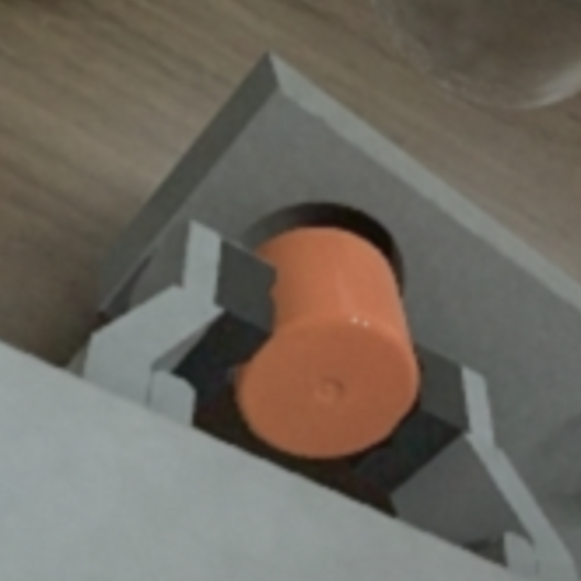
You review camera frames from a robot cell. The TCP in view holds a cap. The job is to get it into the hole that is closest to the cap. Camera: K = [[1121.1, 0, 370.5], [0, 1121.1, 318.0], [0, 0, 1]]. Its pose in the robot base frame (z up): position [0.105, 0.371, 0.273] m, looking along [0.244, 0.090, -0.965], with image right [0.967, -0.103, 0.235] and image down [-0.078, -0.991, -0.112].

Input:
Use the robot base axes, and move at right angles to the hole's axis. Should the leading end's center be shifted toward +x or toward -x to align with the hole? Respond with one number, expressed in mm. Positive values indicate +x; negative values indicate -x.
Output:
0
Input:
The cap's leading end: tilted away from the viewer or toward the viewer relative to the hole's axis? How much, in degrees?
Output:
toward, 2°
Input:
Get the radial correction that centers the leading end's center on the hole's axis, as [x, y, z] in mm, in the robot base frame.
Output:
[0.3, -0.1, -0.1]
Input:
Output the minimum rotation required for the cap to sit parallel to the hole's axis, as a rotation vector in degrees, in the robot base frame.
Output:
[-3, 3, 2]
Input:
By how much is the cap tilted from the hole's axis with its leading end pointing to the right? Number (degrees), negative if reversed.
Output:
+4
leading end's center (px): [314, 298]
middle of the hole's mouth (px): [312, 286]
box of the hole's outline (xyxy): [218, 201, 404, 364]
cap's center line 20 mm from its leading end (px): [326, 374]
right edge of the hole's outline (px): [403, 261]
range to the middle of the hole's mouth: 18.4 cm
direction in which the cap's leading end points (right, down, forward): [-0.13, -0.57, 0.81]
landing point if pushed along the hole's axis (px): [311, 285]
